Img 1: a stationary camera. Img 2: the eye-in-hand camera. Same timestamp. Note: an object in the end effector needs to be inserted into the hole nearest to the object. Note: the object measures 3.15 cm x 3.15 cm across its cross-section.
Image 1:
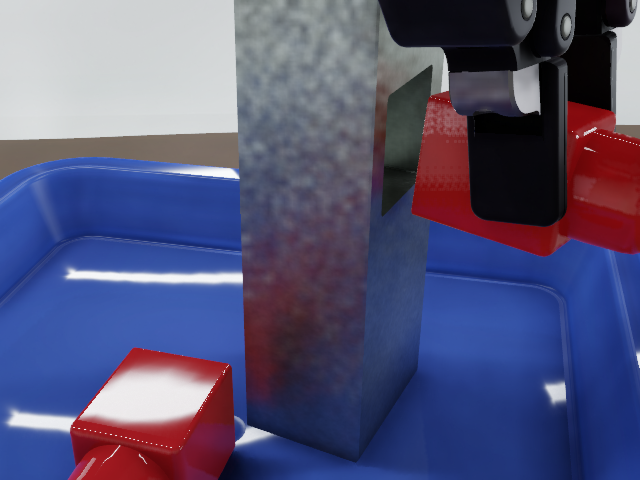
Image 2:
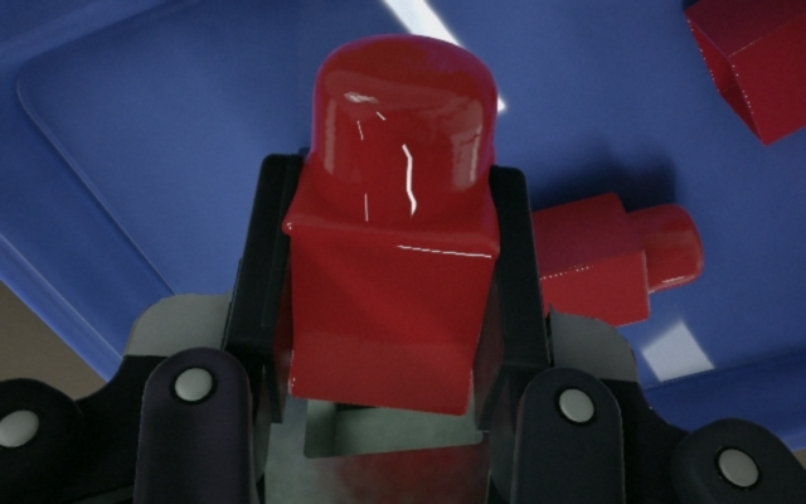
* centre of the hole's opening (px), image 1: [407, 138]
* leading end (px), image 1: [447, 146]
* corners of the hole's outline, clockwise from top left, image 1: [387, 96], [433, 63], [424, 174], [381, 218]
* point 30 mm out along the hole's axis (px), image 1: [516, 158]
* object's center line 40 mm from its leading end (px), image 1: [594, 186]
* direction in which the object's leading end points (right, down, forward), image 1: [-0.81, -0.30, 0.50]
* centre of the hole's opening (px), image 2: [390, 379]
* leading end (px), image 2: [386, 342]
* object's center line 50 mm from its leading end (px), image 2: [405, 103]
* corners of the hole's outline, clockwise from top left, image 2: [314, 327], [464, 312], [484, 443], [302, 459]
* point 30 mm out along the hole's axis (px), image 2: [371, 269]
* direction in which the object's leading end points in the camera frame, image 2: [-0.07, 0.78, 0.63]
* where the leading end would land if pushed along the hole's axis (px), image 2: [393, 380]
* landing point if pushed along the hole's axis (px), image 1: [407, 138]
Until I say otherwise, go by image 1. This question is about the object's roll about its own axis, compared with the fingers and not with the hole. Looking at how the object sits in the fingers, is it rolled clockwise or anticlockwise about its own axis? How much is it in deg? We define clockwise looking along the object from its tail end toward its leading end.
clockwise, 5°
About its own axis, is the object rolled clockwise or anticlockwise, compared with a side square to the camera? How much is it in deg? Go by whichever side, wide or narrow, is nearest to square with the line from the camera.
anticlockwise, 17°
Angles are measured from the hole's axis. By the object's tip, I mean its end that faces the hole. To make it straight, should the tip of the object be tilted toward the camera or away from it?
The tip should be tilted 9° toward the camera.
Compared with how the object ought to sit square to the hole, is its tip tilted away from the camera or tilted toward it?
Away from the camera
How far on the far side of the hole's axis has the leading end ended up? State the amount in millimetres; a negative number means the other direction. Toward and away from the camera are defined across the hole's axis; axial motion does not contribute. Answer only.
-0.5
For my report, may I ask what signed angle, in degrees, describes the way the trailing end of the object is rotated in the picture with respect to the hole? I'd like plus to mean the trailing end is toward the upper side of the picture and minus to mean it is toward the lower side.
-5°
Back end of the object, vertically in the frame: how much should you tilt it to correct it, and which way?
5°, up
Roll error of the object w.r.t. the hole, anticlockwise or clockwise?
clockwise
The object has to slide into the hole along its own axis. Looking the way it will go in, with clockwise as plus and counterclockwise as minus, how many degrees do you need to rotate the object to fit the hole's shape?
-7°
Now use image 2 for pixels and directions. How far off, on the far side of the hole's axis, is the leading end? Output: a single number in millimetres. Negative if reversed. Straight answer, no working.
-0.3
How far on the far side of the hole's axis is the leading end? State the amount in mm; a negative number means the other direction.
-0.3
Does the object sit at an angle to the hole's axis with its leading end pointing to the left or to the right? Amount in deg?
left, 10°
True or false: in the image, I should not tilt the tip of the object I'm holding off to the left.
True
